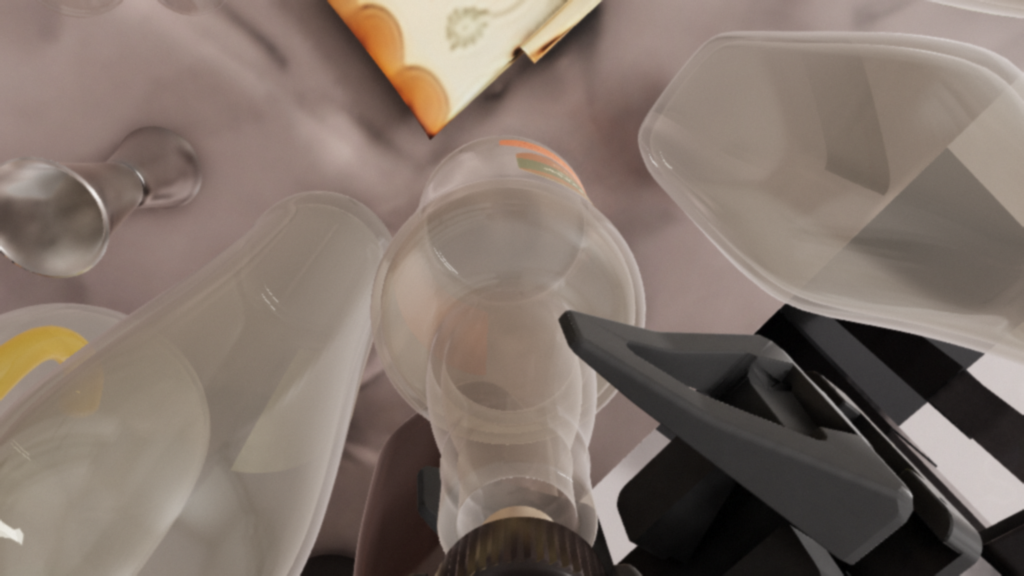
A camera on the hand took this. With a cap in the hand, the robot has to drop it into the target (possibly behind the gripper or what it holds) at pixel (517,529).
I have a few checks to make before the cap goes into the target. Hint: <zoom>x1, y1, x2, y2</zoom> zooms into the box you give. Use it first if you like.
<zoom>430, 356, 650, 576</zoom>
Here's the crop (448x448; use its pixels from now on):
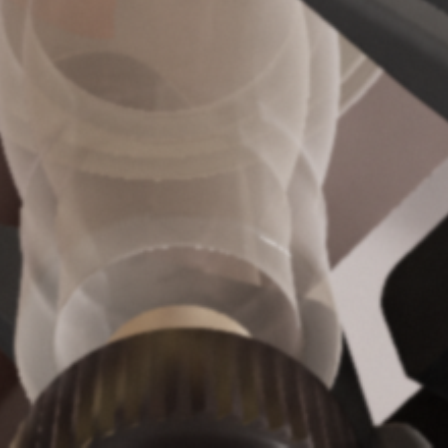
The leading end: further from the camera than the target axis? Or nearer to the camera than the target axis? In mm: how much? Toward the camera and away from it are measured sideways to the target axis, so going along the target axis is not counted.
1.6 mm nearer
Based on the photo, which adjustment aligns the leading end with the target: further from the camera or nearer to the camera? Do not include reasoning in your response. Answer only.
Further
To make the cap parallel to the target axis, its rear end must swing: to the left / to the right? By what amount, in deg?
0.1° right
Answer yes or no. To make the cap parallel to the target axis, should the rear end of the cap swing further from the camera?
Yes
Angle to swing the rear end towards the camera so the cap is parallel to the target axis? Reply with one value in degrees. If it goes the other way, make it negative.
-10.0
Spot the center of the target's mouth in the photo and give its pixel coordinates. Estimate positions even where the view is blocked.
(178, 354)
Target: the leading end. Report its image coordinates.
(180, 379)
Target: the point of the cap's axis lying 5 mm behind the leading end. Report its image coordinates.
(182, 413)
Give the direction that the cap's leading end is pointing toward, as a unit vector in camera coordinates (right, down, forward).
[-0.01, -0.20, 0.98]
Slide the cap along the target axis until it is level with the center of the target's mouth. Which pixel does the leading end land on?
(178, 339)
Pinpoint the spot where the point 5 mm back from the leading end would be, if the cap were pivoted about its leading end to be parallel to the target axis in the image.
(182, 422)
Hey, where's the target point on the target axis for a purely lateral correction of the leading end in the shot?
(180, 394)
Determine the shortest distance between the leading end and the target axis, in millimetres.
1.6
